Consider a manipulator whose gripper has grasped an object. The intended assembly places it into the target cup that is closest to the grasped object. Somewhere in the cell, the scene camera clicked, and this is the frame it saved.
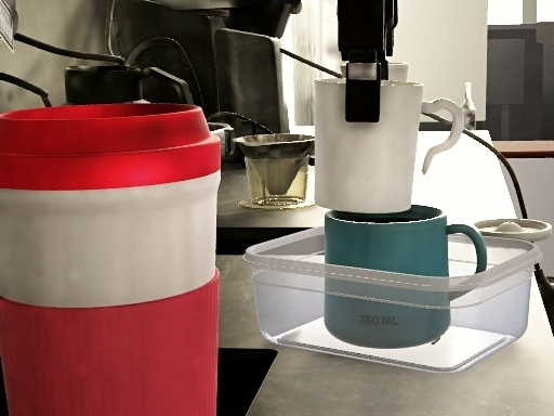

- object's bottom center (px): (362, 205)
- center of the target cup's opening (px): (385, 212)
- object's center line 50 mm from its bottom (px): (366, 131)
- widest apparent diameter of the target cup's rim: 112 px
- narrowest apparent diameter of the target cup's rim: 19 px
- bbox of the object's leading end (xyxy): [314, 197, 410, 213]
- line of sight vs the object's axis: 81°
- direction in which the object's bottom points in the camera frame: [-0.04, 0.98, 0.17]
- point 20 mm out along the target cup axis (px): (385, 183)
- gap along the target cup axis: 4.3 mm
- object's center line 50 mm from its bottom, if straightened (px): (360, 131)
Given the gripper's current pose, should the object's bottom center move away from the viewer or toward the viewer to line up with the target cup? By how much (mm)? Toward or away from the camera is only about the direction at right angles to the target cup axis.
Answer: Hard to tell from this view: probably between 20.0 mm toward and 2.0 mm toward. A closer look or another angle would help.
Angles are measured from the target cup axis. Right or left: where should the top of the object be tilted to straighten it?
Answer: left
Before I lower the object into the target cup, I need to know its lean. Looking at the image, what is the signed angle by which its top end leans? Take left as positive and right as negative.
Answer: -4°
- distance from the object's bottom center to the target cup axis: 16.9 mm
